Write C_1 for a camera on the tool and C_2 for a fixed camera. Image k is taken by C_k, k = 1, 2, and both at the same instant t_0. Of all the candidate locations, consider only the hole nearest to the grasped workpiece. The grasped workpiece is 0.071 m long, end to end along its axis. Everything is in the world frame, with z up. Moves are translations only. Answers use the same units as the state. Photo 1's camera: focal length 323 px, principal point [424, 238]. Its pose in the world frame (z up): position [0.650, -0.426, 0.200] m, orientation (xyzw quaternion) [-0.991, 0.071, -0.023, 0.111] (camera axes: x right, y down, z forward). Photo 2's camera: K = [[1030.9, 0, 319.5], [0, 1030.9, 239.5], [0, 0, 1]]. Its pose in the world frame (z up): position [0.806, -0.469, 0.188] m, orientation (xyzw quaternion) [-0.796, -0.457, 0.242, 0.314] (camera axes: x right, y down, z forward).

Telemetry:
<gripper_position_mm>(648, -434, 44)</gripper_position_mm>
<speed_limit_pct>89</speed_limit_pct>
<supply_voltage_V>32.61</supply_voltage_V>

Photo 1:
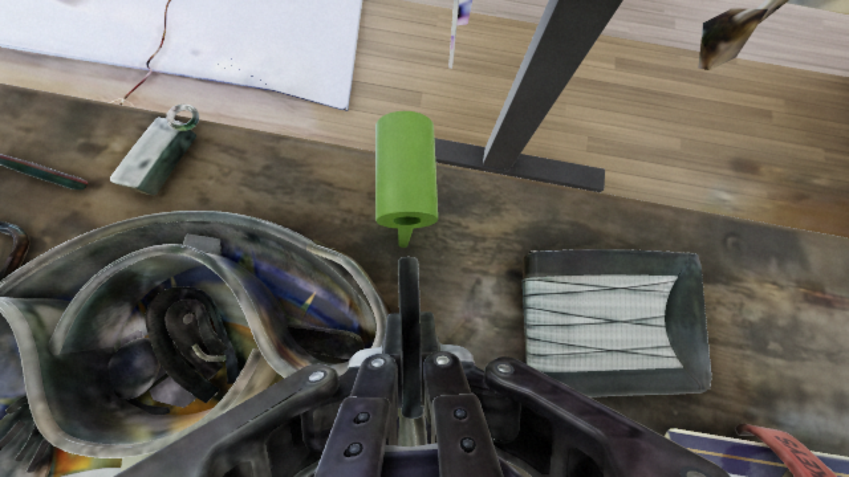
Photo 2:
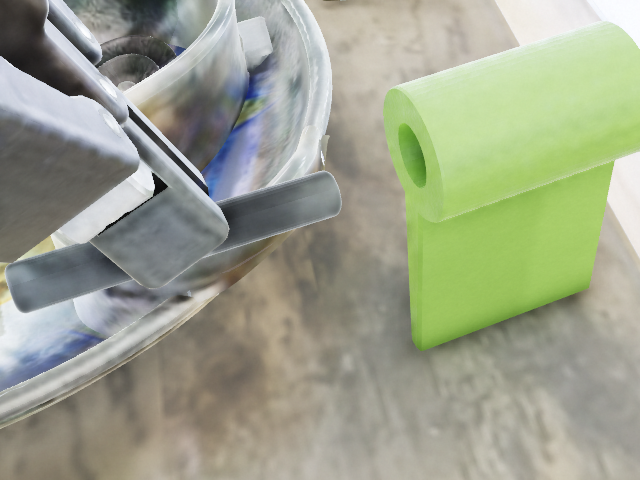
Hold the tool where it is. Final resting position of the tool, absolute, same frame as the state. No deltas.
(648, -434, 44)
